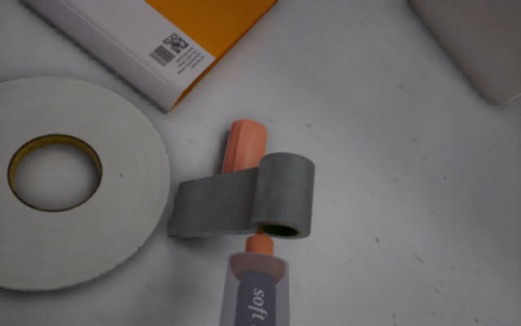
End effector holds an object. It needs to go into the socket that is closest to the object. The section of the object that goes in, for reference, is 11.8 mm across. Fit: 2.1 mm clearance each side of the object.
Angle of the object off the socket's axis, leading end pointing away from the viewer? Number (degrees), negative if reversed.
23

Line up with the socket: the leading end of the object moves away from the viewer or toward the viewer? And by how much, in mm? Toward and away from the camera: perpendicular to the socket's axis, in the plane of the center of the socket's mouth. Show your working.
Leading end at (260,230), socket at (279,230)
Gap along the axis ≈ 0.7 mm
Pushed straight in, it lands at (260,228)
Its miss has a component of 0.4 px away from the viewer
Scale that way ≈ 0.64 px/mm
Offset = 0.4 / 0.64 = 0.6 mm
Answer: 0.6 mm toward

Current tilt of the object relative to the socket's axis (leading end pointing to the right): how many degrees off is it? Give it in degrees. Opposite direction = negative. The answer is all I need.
-4

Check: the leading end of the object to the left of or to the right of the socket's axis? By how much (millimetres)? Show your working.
Leading end at (260,230), socket at (279,230)
Gap along the axis ≈ 0.7 mm
Pushed straight in, it lands at (260,228)
Its miss has a component of 19.1 px to the left
Scale that way ≈ 2.31 px/mm
Offset = 19.1 / 2.31 = 8.3 mm
Answer: 8.3 mm left
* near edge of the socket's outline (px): (280,225)
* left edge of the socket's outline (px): (261,228)
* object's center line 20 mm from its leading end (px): (258,270)
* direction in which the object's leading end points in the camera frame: [0.04, -0.65, 0.76]
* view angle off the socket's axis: 74°
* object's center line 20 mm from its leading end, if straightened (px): (254,277)
